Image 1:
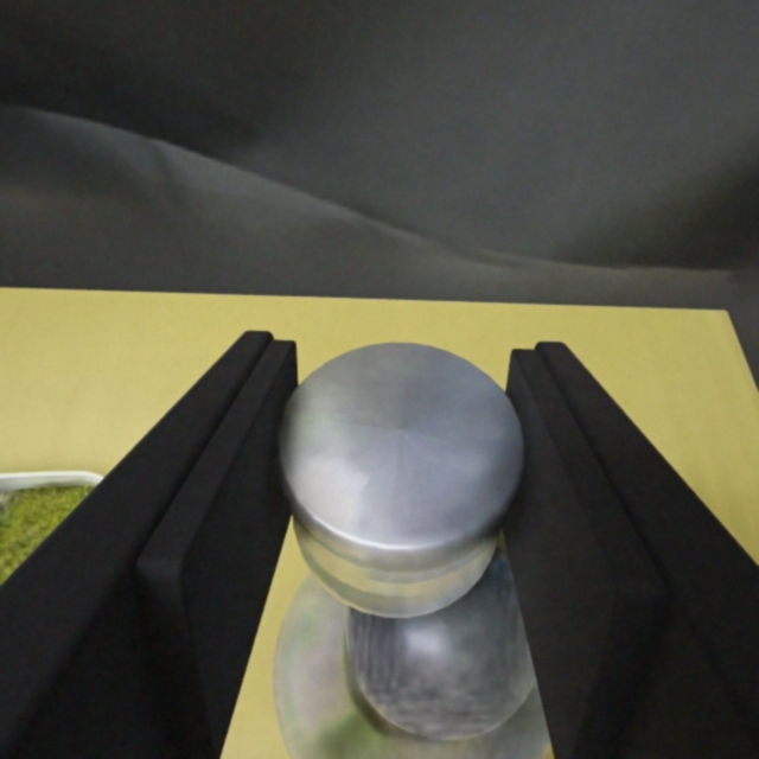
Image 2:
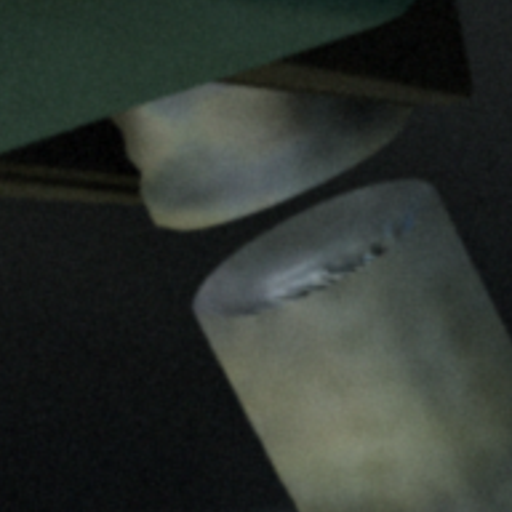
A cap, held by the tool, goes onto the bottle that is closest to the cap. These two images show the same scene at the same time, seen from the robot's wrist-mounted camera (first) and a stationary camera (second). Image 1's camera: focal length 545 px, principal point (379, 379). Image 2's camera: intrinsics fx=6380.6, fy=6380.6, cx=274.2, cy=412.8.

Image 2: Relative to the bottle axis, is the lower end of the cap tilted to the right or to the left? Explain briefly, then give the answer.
Lower end at (287, 173)
10 mm back along its center line: (247, 85)
If it were straight, that would be at (244, 89)
The difference has a component of 4.6 px to the right
At about 9.85 px/mm, that's 4.6 / 9.85 = 0.5 mm
Its back end leans asin(0.5 / 10) = 3° that way, so its lower end points to the left
So: left

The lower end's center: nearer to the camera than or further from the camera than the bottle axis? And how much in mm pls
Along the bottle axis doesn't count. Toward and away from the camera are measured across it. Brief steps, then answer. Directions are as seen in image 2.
Lower end at (287, 173), bottle at (314, 250)
Gap along the axis ≈ 3.8 mm
Pushed straight on, it lands at (303, 205)
Its miss has a component of 44.6 px further from the camera
Scale that way ≈ 2.93 px/mm
Offset = 44.6 / 2.93 = 15.2 mm
So: 15.2 mm further

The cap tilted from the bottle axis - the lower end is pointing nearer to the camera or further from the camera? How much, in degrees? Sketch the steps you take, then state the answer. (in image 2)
If it were straight, the cap would be seen about 73° from end-on
It's seen about 80° from end-on
Its back end leans 80 - 73 = 7° further from the camera, so its lower end points nearer to the camera
So: 7 deg nearer
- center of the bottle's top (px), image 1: (443, 622)
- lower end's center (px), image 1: (395, 515)
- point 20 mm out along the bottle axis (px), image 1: (465, 593)
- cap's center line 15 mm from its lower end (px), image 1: (398, 462)
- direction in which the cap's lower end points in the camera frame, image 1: [0.00, 0.63, 0.78]
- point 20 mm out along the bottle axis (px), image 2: (226, 78)
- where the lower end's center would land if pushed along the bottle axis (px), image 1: (394, 523)

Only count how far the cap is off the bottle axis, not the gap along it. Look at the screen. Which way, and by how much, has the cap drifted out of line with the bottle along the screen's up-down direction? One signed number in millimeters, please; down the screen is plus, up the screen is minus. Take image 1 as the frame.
-13.8 mm

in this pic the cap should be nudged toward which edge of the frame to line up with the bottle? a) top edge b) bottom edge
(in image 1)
b
